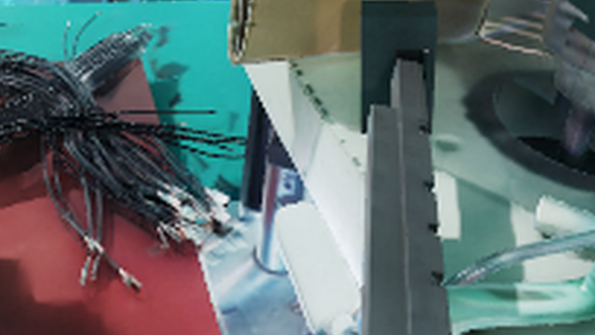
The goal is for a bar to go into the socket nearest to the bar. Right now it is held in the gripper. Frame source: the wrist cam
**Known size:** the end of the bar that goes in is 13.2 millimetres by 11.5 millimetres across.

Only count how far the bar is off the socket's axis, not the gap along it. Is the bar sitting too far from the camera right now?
No
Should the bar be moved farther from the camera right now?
Yes
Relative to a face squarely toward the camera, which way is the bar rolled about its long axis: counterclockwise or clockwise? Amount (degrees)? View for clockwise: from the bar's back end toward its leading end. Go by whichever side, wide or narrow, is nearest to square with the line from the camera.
Hard to tell from this view: somewhere between 40.0 deg clockwise and 12.0 deg clockwise. A closer look or another angle would help.
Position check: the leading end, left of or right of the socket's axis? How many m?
Left, 0.0026 m
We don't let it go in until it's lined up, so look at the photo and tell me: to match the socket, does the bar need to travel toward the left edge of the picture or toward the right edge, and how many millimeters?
Toward the right edge, 2.6 mm
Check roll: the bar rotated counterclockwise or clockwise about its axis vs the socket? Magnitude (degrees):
Can't tell exactly from this view: somewhere between 17.0 deg clockwise and 11.0 deg counterclockwise. I'd look again from closer, or from another side.
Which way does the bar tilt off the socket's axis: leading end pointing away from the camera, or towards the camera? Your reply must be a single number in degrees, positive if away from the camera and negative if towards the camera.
-0.6
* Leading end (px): x=406, y=73
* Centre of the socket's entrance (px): x=411, y=65
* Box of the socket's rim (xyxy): [395, 50, 427, 80]
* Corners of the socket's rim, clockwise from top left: x=396, y=50, x=427, y=50, x=425, y=80, x=395, y=80
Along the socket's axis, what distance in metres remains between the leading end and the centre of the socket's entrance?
Unclear from this far: about 0.0000 to 0.0330 m. A closer look would settle it.
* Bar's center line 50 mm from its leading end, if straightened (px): x=412, y=133
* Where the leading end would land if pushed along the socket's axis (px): x=405, y=60
